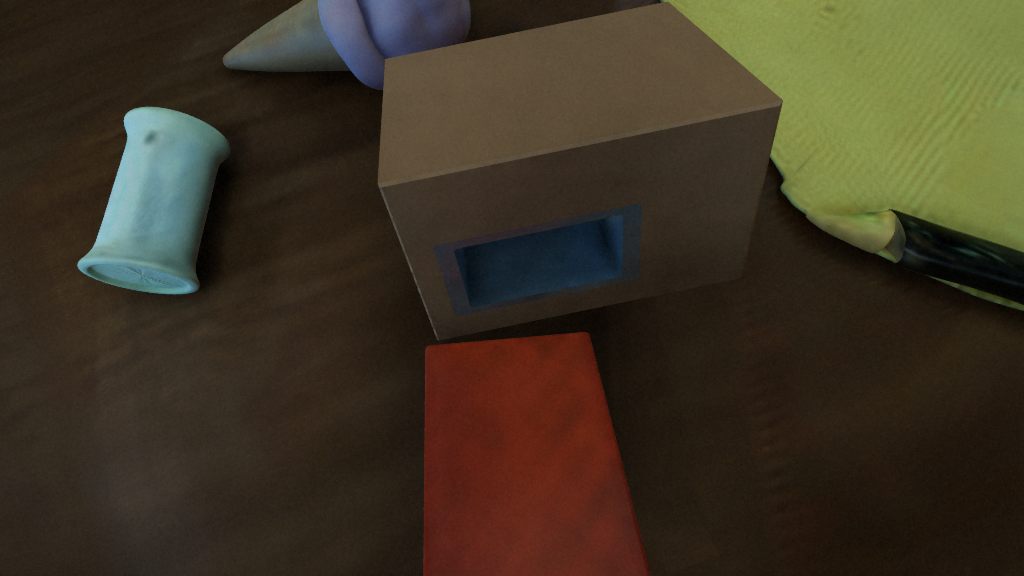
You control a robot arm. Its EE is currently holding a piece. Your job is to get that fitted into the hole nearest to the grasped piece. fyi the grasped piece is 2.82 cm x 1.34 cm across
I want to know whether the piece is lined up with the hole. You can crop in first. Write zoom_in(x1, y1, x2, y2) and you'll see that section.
zoom_in(240, 86, 730, 576)
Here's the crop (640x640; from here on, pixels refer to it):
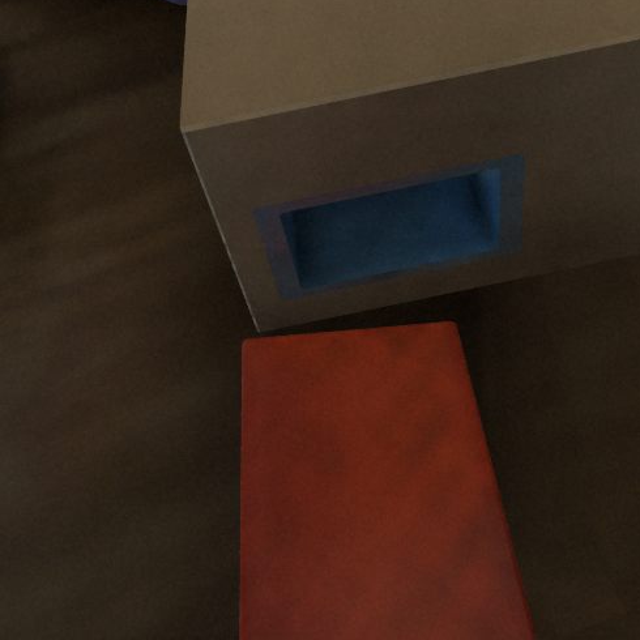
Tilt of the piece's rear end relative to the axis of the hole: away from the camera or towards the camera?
away
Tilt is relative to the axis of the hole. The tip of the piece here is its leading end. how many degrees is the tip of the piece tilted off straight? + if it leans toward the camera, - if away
+3°
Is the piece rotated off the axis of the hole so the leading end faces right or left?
right
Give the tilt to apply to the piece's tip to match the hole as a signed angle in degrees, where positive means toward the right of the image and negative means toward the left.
-3°
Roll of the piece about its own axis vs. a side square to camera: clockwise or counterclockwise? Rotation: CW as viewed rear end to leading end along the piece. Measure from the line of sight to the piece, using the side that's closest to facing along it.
clockwise
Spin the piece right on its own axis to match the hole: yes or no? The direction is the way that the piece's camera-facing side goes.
no
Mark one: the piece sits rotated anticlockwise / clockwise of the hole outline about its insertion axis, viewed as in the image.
clockwise
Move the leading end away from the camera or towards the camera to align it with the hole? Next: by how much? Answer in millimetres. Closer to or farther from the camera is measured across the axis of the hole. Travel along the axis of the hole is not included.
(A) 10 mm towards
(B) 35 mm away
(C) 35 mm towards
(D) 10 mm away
A
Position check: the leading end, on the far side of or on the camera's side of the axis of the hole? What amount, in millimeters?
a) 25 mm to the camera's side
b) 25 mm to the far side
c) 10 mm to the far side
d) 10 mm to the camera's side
c
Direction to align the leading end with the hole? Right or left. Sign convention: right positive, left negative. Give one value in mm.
+10
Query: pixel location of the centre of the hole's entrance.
[395, 232]
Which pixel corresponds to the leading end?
[350, 357]
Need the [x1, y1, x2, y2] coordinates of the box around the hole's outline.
[278, 167, 500, 289]
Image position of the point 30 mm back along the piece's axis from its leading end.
[377, 584]
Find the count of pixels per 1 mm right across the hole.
7.2
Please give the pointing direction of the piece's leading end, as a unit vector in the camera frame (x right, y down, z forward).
[-0.10, -0.73, 0.68]
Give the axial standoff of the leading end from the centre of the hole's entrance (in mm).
12 mm
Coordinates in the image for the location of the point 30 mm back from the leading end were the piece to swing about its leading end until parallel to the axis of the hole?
[390, 577]
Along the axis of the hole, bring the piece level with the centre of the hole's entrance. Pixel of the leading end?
[339, 295]
